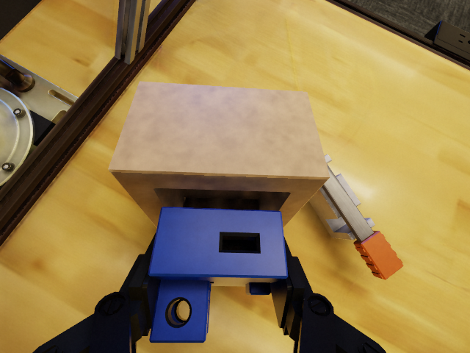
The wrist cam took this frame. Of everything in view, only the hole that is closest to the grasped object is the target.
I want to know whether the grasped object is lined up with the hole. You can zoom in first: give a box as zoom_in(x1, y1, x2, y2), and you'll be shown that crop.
zoom_in(50, 93, 310, 353)
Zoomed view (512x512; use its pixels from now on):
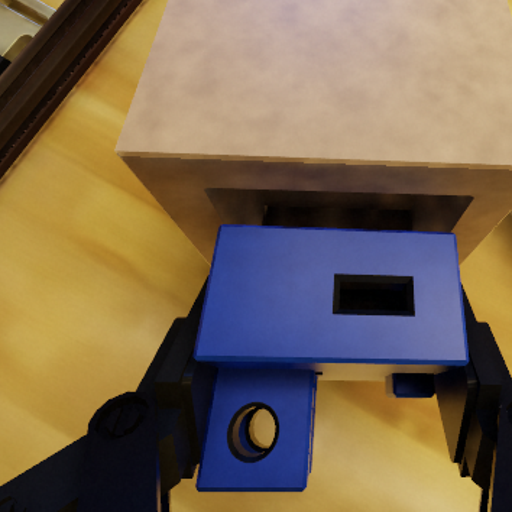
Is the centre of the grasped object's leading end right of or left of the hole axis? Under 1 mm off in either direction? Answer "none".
none
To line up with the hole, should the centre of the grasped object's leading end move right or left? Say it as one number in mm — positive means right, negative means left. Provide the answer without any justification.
+0.2
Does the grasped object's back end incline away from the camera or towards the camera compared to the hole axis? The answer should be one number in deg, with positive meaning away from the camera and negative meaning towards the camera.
0
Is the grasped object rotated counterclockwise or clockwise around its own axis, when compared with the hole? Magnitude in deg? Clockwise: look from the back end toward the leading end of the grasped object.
0°
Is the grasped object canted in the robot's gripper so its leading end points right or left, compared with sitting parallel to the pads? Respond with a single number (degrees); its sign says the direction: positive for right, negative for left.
0
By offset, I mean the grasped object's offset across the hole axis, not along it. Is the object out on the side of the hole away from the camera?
Yes
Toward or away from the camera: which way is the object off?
Away from the camera
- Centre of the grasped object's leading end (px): (337, 269)
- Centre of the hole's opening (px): (338, 248)
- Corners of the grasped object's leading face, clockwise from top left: (218, 222), (456, 231), (408, 297), (262, 293)
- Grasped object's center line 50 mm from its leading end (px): (329, 445)
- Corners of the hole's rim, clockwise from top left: (202, 187), (475, 195), (415, 282), (255, 279)
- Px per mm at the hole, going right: 3.0
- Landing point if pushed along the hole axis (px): (337, 256)
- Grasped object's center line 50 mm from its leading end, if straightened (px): (332, 445)
